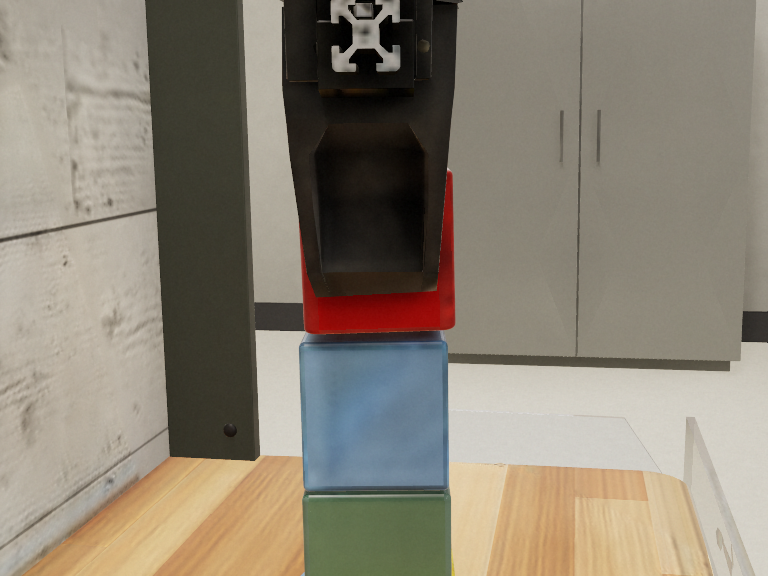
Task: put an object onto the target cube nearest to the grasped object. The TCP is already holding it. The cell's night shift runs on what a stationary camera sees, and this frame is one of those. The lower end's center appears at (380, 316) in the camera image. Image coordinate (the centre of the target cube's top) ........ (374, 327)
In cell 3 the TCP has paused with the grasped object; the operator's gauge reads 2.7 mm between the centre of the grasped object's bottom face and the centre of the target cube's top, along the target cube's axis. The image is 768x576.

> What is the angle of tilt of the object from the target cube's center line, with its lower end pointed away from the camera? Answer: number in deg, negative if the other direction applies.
1

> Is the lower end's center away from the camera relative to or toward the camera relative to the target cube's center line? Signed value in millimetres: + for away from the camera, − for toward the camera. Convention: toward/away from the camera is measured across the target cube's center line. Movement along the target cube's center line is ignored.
-2.3
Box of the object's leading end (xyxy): [302, 300, 456, 335]
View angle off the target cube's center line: 78°
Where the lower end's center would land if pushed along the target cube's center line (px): (380, 329)
